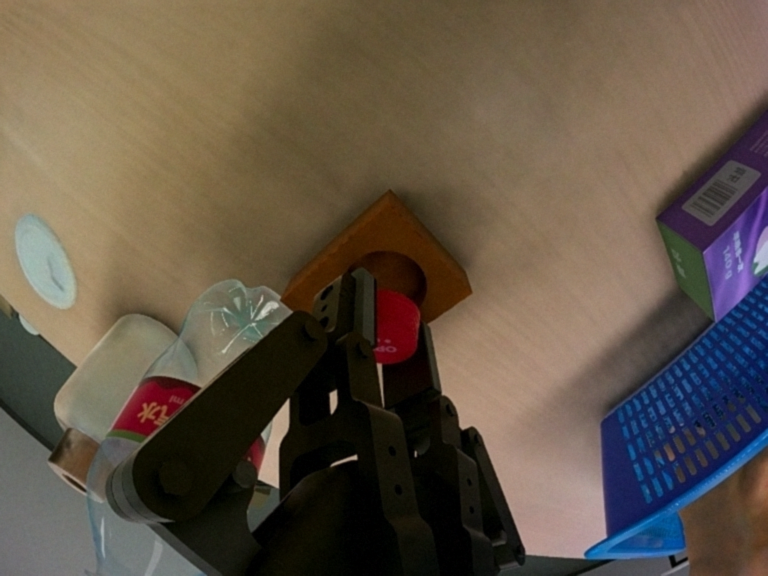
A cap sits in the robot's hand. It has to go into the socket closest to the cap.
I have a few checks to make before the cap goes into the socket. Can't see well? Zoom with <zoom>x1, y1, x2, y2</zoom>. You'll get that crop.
<zoom>320, 200, 510, 390</zoom>
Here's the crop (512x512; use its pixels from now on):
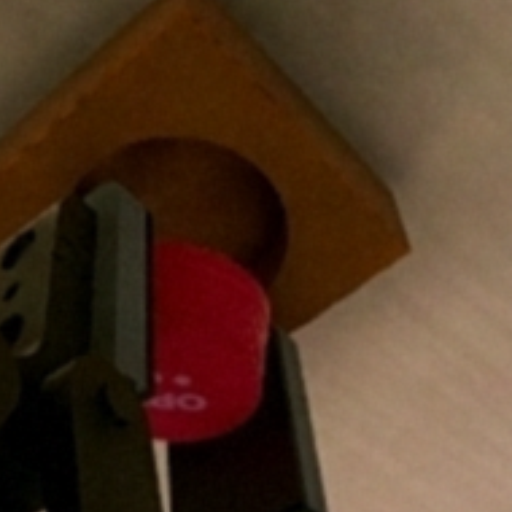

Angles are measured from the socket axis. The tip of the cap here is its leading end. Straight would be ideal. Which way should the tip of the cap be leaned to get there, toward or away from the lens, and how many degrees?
Away from the lens, 15°

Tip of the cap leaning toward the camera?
Yes

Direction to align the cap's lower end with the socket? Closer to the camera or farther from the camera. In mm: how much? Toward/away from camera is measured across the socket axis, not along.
5.2 mm closer

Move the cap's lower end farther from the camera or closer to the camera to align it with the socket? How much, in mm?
5.2 mm closer

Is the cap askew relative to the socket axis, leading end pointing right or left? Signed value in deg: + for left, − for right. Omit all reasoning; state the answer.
-4

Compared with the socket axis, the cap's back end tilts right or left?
Left
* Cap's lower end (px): (171, 308)
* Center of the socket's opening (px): (175, 238)
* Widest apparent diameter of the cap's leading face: 196 px
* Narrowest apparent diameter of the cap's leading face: 123 px
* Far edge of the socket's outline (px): (169, 328)
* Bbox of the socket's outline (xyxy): [63, 136, 287, 328]
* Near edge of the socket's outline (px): (182, 136)
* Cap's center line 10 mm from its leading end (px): (163, 363)
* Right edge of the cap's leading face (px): (269, 320)
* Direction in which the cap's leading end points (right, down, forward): [0.12, -0.72, 0.69]
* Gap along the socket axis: 11.3 mm
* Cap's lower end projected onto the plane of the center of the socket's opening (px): (174, 266)
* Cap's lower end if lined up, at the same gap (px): (173, 279)
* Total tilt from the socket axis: 15 degrees
